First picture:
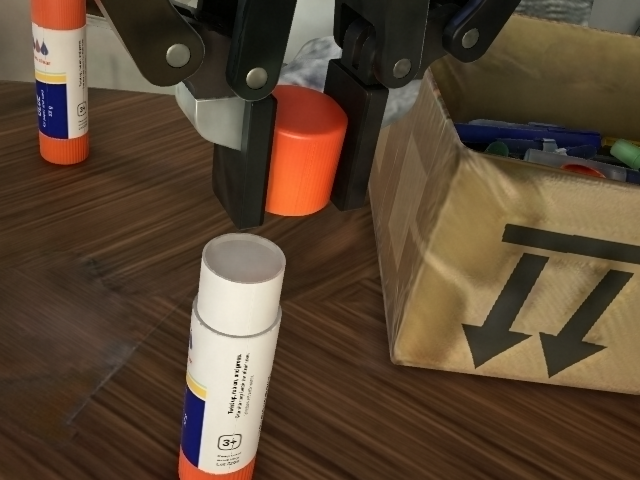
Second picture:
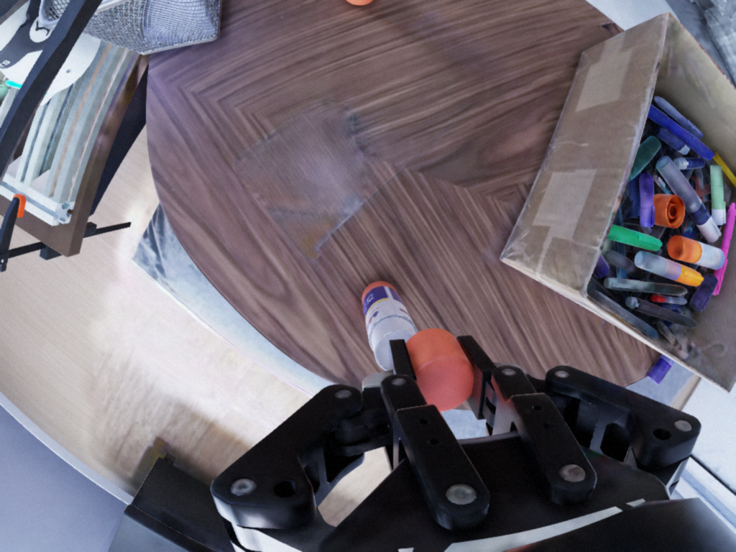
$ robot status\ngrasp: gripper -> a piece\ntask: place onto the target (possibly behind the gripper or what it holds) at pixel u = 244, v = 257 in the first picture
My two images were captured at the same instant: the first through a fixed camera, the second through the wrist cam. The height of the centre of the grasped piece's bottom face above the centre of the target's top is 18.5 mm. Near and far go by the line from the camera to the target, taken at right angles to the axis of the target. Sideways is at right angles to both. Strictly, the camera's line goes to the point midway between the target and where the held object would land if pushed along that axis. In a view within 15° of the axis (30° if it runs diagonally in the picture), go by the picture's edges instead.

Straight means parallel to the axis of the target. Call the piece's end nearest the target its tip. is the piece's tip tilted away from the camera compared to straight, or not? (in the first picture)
yes
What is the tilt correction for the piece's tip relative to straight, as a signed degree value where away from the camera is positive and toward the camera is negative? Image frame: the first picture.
-4°
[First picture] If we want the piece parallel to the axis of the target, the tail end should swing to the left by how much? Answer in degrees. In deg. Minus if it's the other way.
+2
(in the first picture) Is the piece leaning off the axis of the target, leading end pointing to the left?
yes
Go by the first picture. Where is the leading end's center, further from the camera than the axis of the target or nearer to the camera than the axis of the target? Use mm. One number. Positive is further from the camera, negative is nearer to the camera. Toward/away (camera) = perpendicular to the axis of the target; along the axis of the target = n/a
+10.8
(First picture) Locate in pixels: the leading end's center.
(283, 186)
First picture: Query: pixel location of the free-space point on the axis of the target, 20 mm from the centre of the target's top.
(252, 198)
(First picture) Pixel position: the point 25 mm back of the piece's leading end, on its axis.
(299, 109)
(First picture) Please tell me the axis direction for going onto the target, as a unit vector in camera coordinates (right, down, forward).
[-0.17, 0.81, 0.57]
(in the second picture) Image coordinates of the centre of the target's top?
(398, 352)
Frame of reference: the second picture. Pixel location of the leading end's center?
(430, 355)
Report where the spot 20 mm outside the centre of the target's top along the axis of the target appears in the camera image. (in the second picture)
(404, 370)
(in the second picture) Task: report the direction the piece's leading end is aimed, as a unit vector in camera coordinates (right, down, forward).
[-0.06, -0.29, 0.95]
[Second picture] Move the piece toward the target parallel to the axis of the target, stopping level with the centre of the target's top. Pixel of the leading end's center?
(422, 339)
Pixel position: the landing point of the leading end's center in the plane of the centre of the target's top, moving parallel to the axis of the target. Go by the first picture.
(274, 239)
